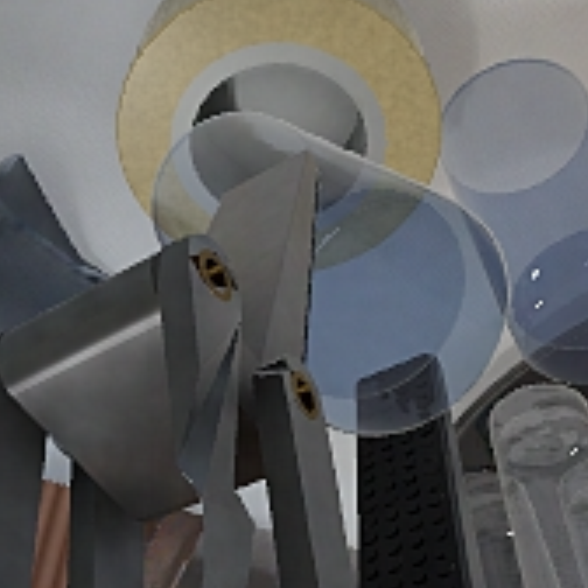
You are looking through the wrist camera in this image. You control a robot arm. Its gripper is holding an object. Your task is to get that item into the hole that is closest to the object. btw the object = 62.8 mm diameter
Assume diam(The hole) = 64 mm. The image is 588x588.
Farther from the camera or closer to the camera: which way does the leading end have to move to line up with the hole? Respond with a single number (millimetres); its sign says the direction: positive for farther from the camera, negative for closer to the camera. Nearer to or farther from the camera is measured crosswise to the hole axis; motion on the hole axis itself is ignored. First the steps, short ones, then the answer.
Leading end at [240, 203], hole at [278, 148]
Gap along the axis ≈ 22.3 mm
Pushed straight in, it lands at [243, 170]
Its miss has a component of 23.8 px farther from the camera
Scale that way ≈ 2.41 px/mm
Offset = 23.8 / 2.41 = 9.9 mm
Answer: -9.9
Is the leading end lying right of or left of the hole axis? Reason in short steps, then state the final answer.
Leading end at [240, 203], hole at [278, 148]
Gap along the axis ≈ 22.3 mm
Pushed straight in, it lands at [243, 170]
Its miss has a component of 34.1 px left
Scale that way ≈ 2.72 px/mm
Offset = 34.1 / 2.72 = 12.5 mm
Answer: Left
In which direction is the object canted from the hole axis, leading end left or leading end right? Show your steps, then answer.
Leading end at [240, 203]
50 mm back along its center line: [287, 238]
If it were straight, that would be at [233, 295]
The difference has a component of 51.2 px right
At about 3.43 px/mm, that's 51.2 / 3.43 = 14.9 mm
Its rear end leans asin(14.9 / 50) = 17° that way, so its leading end points left
Answer: Left
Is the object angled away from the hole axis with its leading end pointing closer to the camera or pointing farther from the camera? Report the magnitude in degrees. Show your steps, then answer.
Leading end at [240, 203]
50 mm back along its center line: [287, 238]
If it were straight, that would be at [233, 295]
The difference has a component of 47.6 px closer to the camera
At about 2.72 px/mm, that's 47.6 / 2.72 = 17.5 mm
Its rear end leans asin(17.5 / 50) = 20° that way, so its leading end points farther from the camera
Answer: Farther, 20 deg
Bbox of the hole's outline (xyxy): [189, 63, 366, 221]
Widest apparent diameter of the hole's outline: 177 px
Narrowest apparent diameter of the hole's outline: 158 px
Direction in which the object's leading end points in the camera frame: [-0.29, -0.31, 0.91]
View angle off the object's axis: 19 deg
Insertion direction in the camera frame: [0.02, -0.63, 0.77]
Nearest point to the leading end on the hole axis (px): [277, 180]
